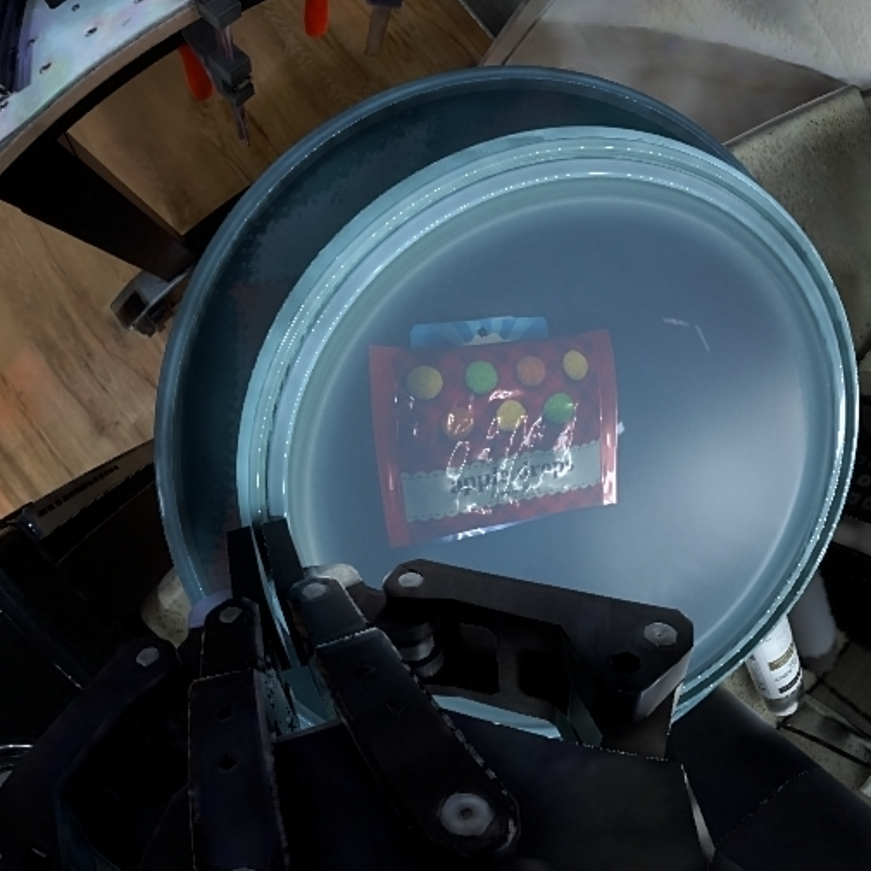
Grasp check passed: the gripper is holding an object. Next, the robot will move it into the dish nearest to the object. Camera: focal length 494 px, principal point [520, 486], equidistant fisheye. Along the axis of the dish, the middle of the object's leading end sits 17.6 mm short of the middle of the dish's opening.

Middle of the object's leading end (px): [600, 511]
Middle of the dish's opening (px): [604, 463]
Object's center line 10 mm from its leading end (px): [612, 525]
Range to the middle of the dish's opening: 17.8 cm
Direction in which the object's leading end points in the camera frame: [-0.23, -0.37, 0.90]
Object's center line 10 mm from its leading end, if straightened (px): [617, 520]
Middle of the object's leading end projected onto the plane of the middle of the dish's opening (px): [574, 498]
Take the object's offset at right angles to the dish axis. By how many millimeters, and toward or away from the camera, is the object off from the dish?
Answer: 6 mm toward the camera.
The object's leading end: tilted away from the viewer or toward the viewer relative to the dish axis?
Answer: Away
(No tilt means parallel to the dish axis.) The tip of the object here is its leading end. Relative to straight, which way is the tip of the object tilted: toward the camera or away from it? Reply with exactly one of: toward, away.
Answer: away
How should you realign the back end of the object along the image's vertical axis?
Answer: Tilt it up
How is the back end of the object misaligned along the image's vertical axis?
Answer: Tilted down
